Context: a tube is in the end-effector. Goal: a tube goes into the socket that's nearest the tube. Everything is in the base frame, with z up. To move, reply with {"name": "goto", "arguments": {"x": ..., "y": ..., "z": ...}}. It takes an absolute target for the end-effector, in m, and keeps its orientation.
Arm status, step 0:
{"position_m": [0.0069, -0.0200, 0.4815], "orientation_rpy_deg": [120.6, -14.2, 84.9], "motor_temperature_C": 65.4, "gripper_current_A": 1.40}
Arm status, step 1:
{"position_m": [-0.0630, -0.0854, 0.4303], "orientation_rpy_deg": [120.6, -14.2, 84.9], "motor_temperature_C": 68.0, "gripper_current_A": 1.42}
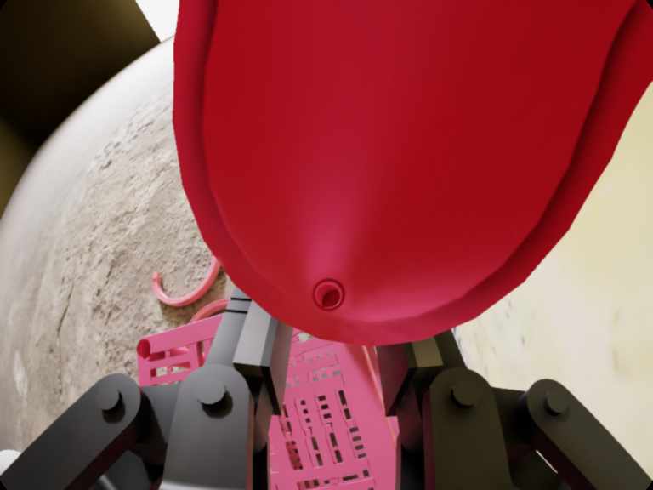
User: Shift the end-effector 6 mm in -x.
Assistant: {"name": "goto", "arguments": {"x": -0.0690, "y": -0.0854, "z": 0.4303}}
